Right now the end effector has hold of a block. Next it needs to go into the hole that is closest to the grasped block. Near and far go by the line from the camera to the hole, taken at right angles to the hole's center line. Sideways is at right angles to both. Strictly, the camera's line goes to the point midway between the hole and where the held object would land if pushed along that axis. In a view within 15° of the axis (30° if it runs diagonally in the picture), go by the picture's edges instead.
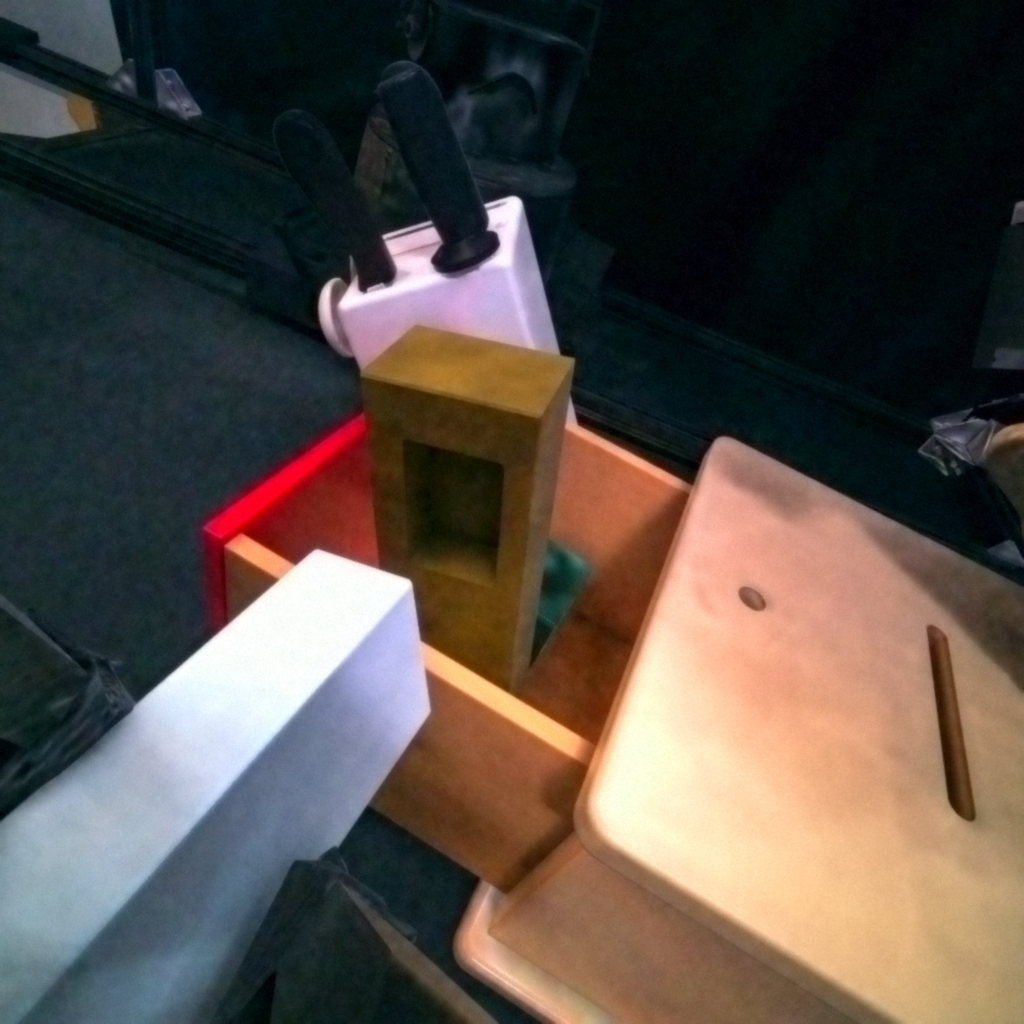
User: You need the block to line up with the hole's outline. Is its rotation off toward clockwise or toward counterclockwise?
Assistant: It's off toward counterclockwise.
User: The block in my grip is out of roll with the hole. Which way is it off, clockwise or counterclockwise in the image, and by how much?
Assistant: Counterclockwise, by 6°.
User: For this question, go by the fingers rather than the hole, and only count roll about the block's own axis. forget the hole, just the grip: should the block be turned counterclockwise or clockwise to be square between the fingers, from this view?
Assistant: clockwise
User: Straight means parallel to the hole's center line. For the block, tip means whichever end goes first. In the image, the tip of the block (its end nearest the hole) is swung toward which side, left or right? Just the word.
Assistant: right
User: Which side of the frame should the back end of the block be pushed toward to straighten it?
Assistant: Right
